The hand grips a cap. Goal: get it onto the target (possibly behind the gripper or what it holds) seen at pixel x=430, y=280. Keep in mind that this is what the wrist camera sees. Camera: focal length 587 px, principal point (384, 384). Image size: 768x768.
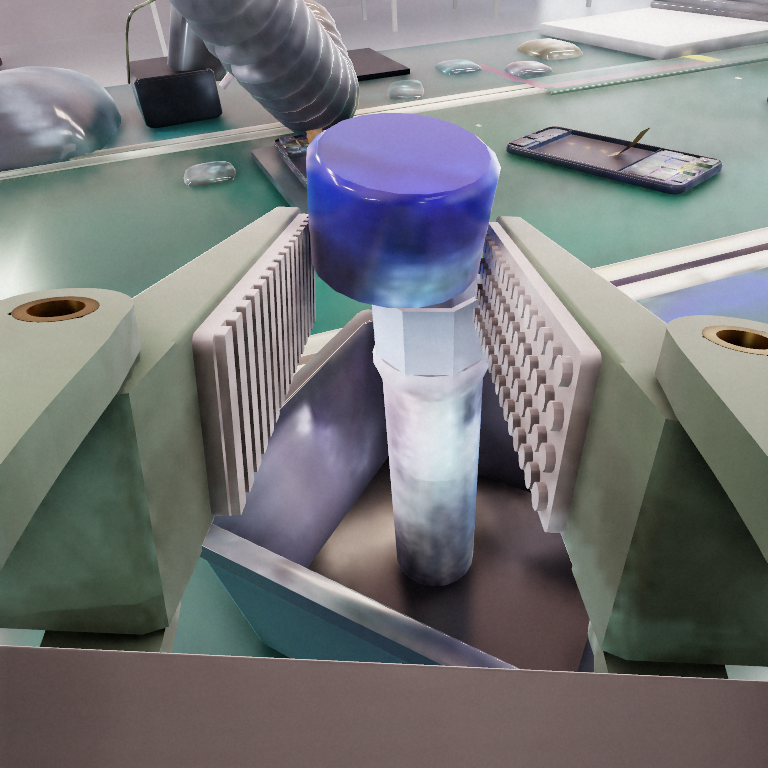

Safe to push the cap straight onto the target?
Not yet. Swing the cap's top 7° to the left and 8° further from the camera, pivoting on its lower end. Move the cap 7.5 mm to the right and 13.2 mm further from the camera. Then guide it straight on.

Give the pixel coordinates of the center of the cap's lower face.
(395, 253)

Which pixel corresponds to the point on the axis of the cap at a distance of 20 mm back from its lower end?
(403, 158)

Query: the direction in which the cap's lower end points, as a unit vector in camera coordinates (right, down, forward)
[-0.06, 0.68, 0.73]

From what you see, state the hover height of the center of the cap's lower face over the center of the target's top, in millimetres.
13.9 mm

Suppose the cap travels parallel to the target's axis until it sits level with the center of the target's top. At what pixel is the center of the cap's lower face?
(398, 312)
